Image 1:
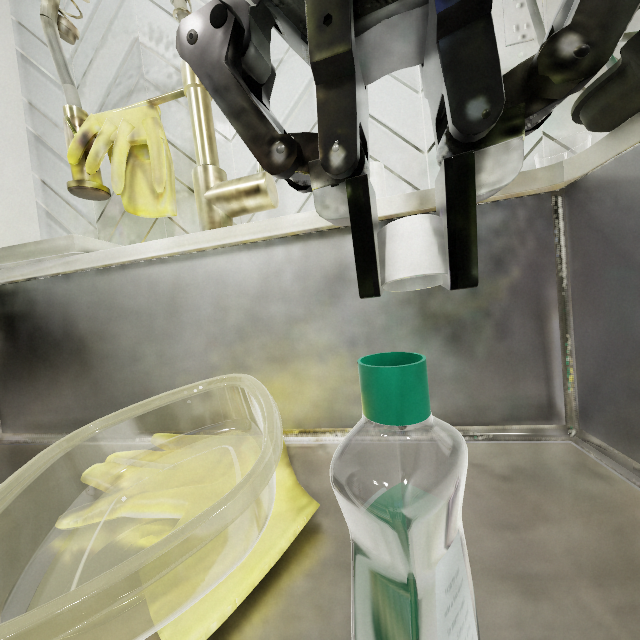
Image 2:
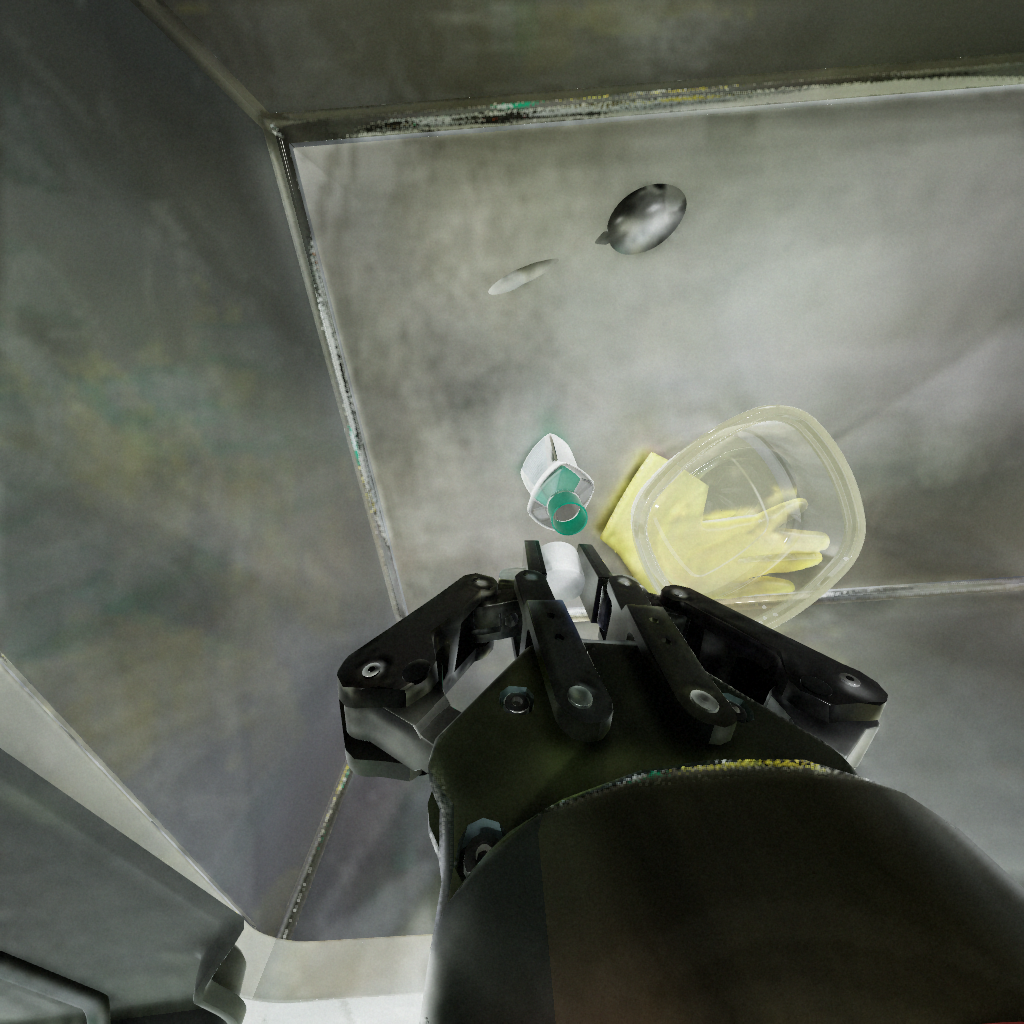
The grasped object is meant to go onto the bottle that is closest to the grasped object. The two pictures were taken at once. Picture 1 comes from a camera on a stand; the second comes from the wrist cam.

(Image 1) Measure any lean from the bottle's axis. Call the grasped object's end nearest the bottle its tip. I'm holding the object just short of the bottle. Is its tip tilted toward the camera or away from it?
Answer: Toward the camera.

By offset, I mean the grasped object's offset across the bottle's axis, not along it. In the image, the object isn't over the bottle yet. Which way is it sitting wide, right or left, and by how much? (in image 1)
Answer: Right, 10 mm

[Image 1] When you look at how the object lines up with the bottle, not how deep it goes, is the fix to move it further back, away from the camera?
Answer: No
